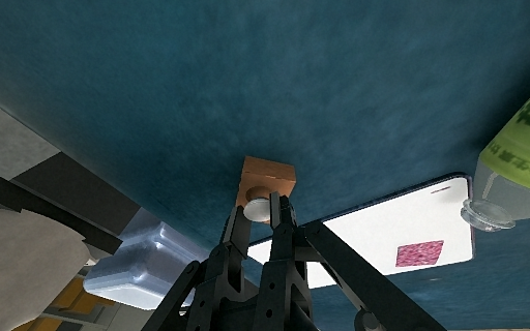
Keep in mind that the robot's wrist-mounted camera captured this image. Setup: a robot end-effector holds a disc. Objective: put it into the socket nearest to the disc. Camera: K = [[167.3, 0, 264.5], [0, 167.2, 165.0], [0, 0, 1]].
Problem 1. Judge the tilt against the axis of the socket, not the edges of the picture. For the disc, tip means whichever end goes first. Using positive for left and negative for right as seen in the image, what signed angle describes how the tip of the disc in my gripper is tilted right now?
7°

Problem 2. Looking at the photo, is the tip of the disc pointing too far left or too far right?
It's pointing too far left.

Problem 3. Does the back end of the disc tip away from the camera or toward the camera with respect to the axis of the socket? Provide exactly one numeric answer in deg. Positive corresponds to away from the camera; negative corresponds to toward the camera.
1

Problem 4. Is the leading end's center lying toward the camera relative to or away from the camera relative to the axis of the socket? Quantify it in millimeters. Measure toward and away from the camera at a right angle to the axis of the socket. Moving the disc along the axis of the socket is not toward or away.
toward, 8.2 mm

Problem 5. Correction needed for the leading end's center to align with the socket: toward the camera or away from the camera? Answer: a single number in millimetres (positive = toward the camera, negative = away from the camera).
-8.2
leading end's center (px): [260, 203]
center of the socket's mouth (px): [260, 196]
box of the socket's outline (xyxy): [245, 186, 275, 206]
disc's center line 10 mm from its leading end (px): [260, 213]
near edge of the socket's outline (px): [261, 186]
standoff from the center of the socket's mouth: 15.0 mm
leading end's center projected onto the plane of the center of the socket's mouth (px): [261, 191]
